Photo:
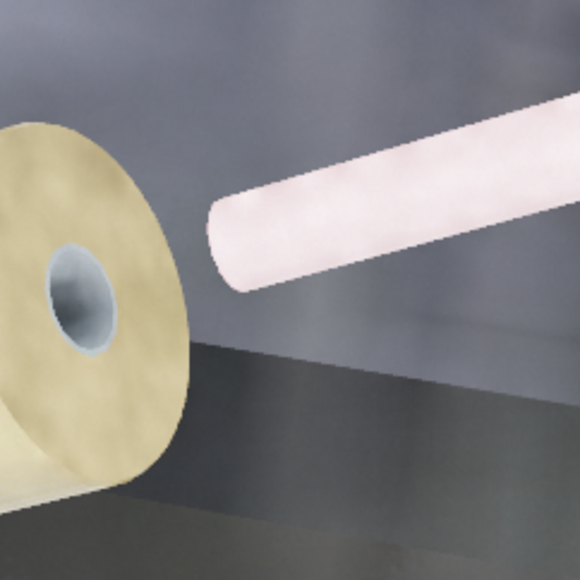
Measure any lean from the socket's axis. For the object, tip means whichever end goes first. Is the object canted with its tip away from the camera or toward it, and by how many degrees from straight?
Tip toward the camera, 3°
